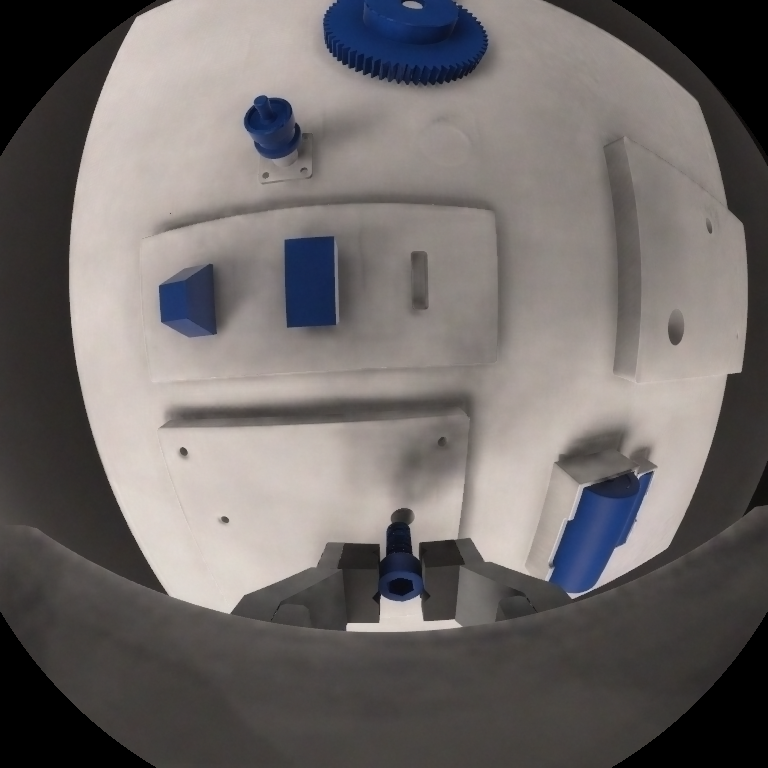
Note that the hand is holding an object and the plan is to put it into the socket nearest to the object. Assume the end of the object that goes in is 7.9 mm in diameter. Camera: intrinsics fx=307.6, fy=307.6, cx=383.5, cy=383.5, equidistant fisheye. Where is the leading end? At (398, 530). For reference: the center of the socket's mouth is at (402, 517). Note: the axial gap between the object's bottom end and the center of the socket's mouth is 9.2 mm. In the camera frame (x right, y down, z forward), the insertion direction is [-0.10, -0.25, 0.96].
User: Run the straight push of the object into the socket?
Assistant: No. Tilt the object's rear end 5° right and 9° farther from the camera, pivoting on its leading end. Shift the object 2.6 mm right and 2.7 mm farther from the camera. Then guide it straight in.
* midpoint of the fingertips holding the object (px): (399, 561)
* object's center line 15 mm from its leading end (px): (399, 557)
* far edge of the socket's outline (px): (404, 526)
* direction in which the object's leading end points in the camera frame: [0.02, -0.12, 0.99]
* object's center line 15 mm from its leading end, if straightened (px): (405, 562)
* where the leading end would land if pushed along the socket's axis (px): (394, 513)
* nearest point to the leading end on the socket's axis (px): (406, 534)
